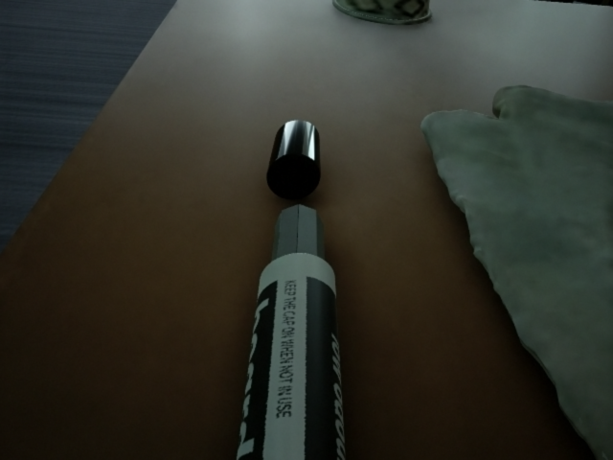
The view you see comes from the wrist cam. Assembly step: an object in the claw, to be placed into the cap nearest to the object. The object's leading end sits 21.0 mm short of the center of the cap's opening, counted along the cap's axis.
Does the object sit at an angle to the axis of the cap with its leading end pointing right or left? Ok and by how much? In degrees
Left, 1°
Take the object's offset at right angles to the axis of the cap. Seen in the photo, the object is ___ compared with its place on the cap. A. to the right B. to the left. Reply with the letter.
A
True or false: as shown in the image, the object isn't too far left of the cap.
True
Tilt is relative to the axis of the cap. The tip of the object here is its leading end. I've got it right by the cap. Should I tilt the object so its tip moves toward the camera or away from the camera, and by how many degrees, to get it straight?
Tip toward the camera, 5°
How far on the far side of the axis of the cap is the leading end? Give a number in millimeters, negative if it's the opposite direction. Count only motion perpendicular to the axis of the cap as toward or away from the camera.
2
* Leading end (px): (299, 224)
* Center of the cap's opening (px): (293, 178)
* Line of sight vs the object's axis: 34°
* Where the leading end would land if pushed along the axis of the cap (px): (302, 183)
